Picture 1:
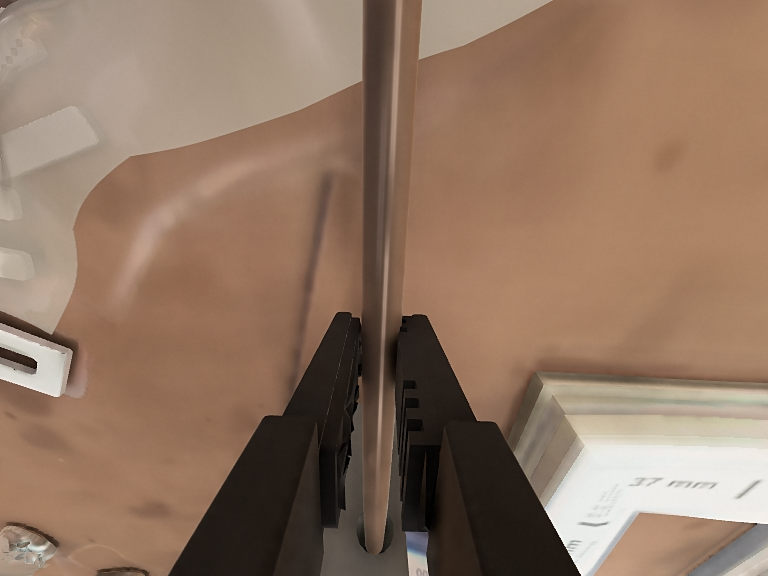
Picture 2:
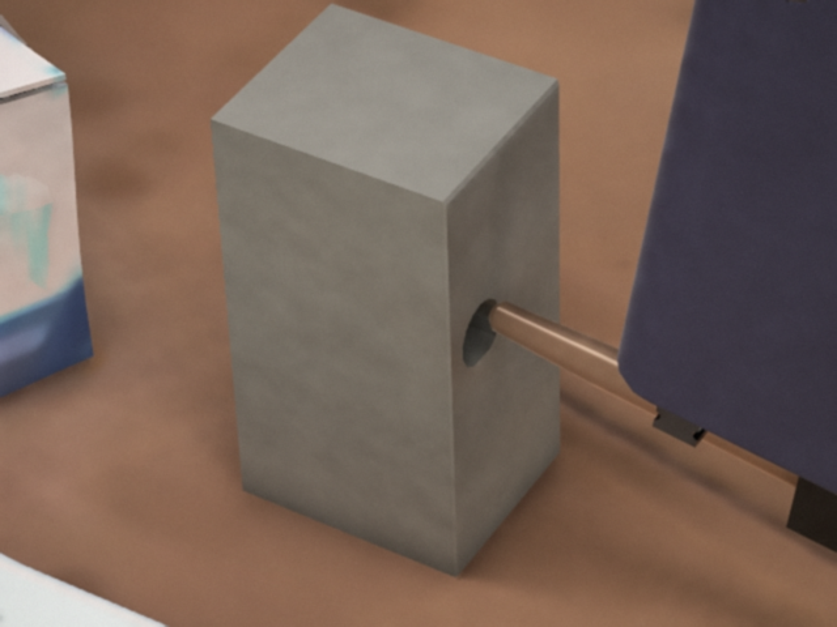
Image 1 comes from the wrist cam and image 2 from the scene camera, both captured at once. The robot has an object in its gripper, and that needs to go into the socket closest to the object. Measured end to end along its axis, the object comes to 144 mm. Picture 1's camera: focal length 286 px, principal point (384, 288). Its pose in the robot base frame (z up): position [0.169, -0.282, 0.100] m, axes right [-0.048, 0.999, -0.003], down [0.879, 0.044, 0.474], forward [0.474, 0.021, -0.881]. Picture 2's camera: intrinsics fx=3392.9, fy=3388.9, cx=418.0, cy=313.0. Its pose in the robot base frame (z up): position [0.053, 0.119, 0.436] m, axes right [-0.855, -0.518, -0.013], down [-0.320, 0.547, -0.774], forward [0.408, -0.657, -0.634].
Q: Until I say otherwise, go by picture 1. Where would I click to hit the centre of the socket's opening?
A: (374, 529)

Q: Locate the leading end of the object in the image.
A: (374, 546)

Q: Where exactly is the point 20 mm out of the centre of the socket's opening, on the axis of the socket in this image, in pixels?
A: (376, 498)

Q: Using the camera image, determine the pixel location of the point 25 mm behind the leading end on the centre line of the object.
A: (375, 492)

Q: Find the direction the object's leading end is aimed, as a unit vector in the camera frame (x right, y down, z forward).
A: [-0.03, 0.94, 0.34]

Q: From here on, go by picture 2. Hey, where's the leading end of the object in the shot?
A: (492, 312)

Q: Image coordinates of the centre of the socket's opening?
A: (481, 332)

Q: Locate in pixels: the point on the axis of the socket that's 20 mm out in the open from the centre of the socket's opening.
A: (580, 369)

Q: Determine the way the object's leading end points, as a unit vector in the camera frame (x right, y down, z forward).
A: [-0.86, -0.42, 0.30]

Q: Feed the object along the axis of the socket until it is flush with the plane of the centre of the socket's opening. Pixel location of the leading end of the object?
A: (481, 308)

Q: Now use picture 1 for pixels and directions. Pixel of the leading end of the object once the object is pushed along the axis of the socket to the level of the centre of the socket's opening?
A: (373, 549)

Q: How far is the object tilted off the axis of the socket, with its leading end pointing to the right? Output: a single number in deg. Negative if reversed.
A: +1

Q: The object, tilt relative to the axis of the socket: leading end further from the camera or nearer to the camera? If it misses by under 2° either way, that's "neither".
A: Nearer

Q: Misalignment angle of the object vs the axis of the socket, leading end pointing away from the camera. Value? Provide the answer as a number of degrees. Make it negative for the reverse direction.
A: -8

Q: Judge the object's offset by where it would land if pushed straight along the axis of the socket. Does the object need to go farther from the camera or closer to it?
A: Farther from the camera, by 5 mm.

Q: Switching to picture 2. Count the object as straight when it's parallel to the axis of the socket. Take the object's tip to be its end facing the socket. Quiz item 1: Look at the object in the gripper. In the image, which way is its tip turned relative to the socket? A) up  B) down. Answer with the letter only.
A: A

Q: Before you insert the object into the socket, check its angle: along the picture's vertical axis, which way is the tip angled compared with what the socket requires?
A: Up

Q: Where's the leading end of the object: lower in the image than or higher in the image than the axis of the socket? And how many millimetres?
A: Higher, 4 mm

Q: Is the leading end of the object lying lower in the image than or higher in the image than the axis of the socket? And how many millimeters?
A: Higher, 4 mm
